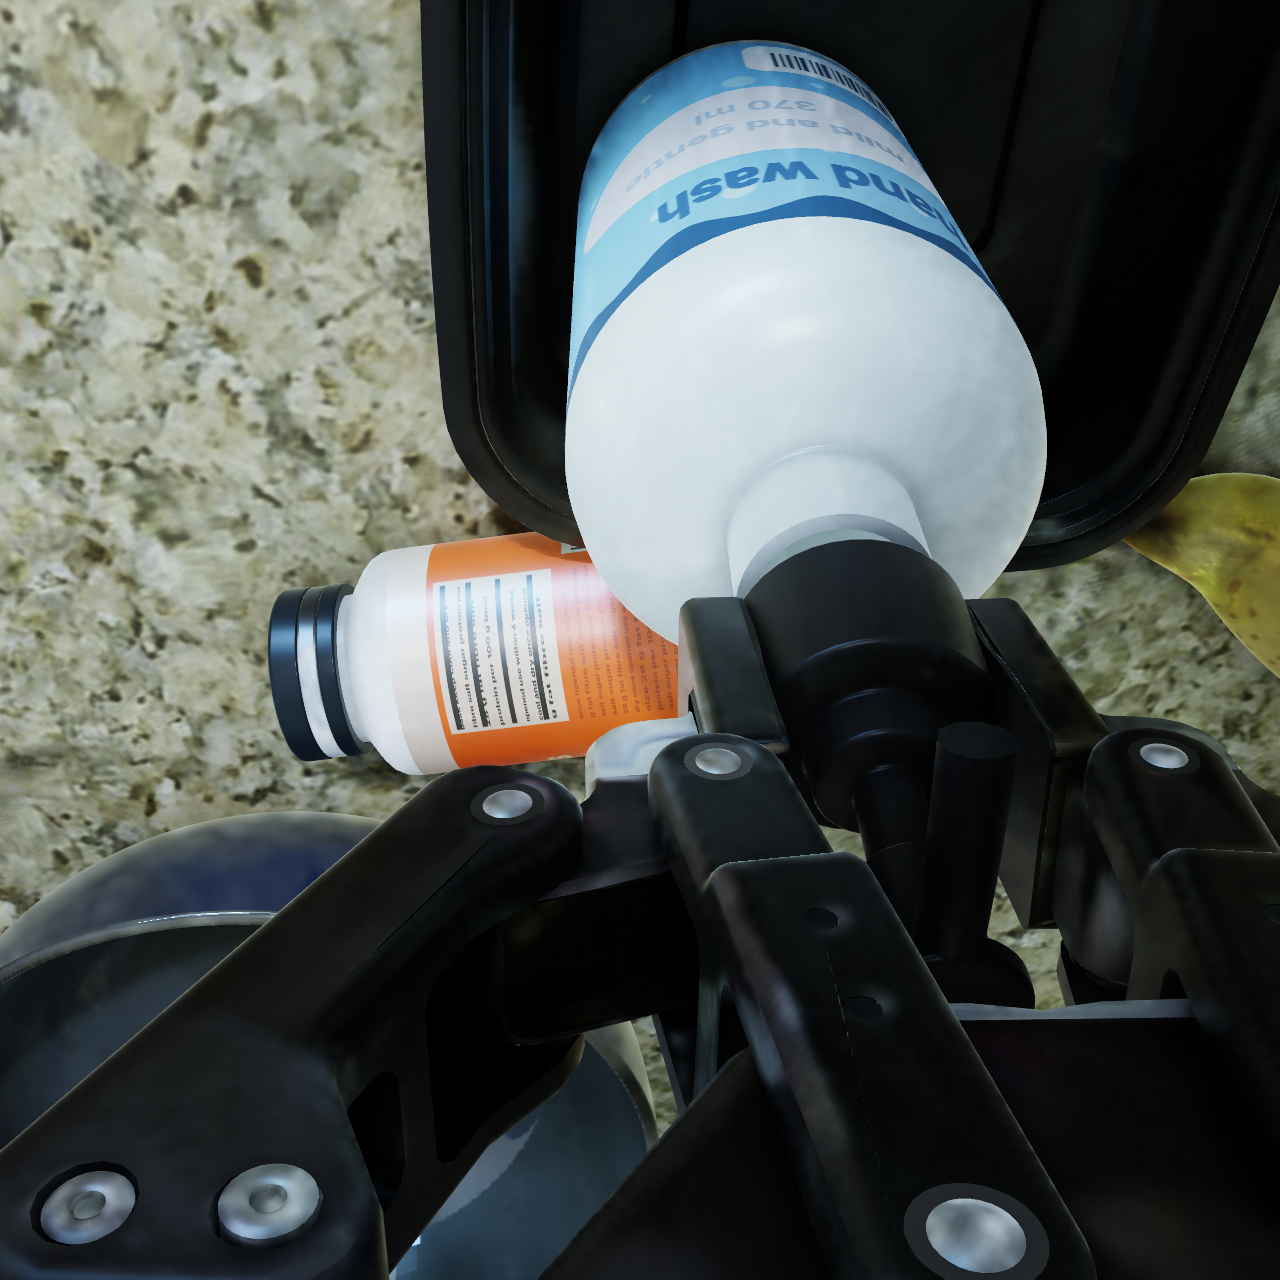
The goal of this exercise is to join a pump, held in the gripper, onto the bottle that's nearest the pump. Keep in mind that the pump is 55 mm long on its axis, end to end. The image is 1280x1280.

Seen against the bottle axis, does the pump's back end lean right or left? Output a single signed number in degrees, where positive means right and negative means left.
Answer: 0
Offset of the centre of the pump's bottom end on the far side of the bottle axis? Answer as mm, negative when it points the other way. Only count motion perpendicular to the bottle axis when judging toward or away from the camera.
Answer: 2.7
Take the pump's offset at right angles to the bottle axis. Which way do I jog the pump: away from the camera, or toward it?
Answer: toward
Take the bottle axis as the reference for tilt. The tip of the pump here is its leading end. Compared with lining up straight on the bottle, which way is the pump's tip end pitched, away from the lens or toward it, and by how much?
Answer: Toward the lens, 4°
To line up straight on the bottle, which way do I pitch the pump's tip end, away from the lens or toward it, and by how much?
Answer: Away from the lens, 4°
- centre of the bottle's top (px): x=837, y=603
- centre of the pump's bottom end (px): x=847, y=634
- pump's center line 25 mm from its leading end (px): x=885, y=782
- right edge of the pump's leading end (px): x=965, y=605
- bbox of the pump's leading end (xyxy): [730, 536, 966, 722]
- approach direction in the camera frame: [-0.02, -0.56, 0.83]
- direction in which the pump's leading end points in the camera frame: [-0.04, -0.62, 0.79]
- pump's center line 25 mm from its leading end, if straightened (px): x=881, y=769
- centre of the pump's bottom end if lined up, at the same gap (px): x=840, y=616
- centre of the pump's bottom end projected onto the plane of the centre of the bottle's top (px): x=844, y=620
